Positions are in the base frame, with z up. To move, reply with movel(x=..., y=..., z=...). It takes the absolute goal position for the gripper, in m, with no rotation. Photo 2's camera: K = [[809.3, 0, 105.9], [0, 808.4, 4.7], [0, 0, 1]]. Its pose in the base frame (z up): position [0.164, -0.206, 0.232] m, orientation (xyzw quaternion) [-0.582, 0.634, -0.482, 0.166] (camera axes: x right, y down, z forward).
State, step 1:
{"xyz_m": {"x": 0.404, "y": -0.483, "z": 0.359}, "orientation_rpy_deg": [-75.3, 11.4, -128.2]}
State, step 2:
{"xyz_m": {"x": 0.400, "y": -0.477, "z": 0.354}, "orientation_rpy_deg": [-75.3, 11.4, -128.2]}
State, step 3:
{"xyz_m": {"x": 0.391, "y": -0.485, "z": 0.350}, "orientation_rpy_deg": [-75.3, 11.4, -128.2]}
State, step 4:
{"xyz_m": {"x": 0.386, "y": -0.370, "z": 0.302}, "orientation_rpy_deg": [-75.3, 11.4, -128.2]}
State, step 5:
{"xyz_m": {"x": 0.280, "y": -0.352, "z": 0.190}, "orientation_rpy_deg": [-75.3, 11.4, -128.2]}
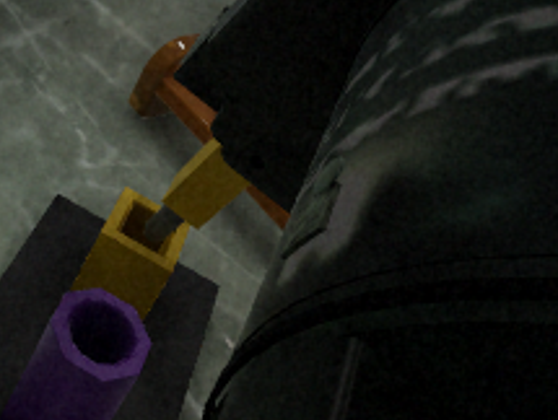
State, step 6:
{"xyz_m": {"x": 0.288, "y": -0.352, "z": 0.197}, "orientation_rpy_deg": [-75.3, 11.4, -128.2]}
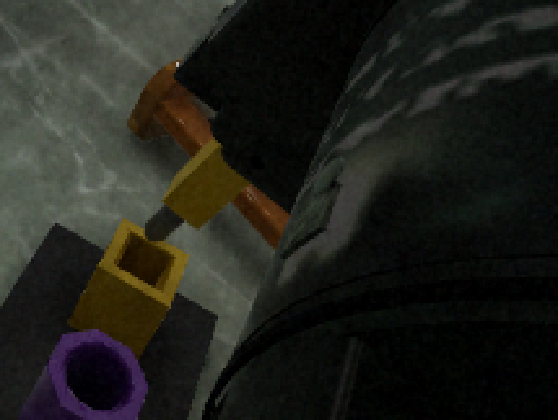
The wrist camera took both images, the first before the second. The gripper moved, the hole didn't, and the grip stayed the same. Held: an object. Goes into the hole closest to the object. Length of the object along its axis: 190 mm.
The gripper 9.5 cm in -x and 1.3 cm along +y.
movel(x=0.193, y=-0.339, z=0.197)
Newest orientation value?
[-75.3, 11.4, -128.2]
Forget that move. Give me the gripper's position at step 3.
{"x": 0.391, "y": -0.485, "z": 0.350}
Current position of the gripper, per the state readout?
{"x": 0.288, "y": -0.352, "z": 0.197}
